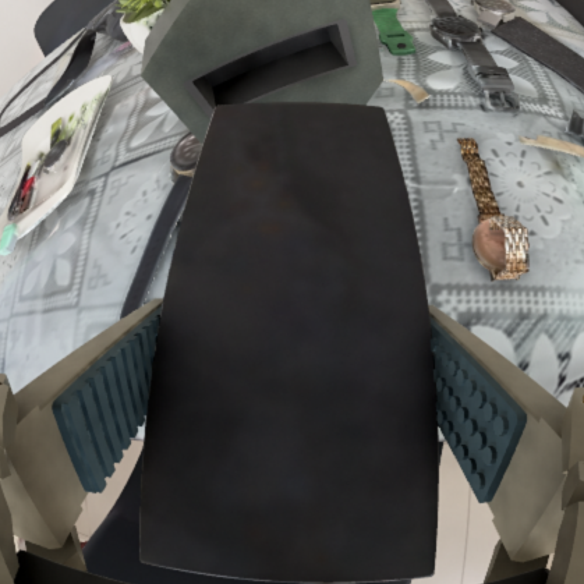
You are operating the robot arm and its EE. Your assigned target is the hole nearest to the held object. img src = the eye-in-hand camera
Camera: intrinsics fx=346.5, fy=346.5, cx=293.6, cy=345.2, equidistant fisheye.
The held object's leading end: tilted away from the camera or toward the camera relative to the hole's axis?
Away

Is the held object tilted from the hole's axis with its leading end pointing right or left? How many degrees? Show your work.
Leading end at (299, 123)
50 mm back along its center line: (295, 210)
If it were straight, that would be at (335, 218)
The difference has a component of 34.4 px left
At about 3.06 px/mm, that's 34.4 / 3.06 = 11.2 mm
Its tail end leans asin(11.2 / 50) = 13° that way, so its leading end points right
=> Right, 13 deg

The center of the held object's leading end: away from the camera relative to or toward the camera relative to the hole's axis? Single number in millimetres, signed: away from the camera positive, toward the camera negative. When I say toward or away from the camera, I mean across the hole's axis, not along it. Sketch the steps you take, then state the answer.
Leading end at (299, 123), hole at (272, 68)
Gap along the axis ≈ 40.0 mm
Pushed straight in, it lands at (278, 74)
Its miss has a component of 7.6 px away from the camera
Scale that way ≈ 1.62 px/mm
Offset = 7.6 / 1.62 = 4.7 mm
=> +4.7

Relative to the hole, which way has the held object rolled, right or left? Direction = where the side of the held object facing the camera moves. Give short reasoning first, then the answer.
Across its leading end, its midline runs from (220, 125) to (379, 127)
Matched to the hole, that would run from (226, 142) to (379, 108)
So it's rolled about 17° right
=> Right

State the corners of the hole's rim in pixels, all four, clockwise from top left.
(191, 81), (337, 23), (348, 65), (217, 115)

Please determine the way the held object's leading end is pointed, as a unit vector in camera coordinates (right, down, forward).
[0.04, -0.95, 0.32]

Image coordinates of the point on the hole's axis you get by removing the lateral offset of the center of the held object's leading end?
(292, 116)
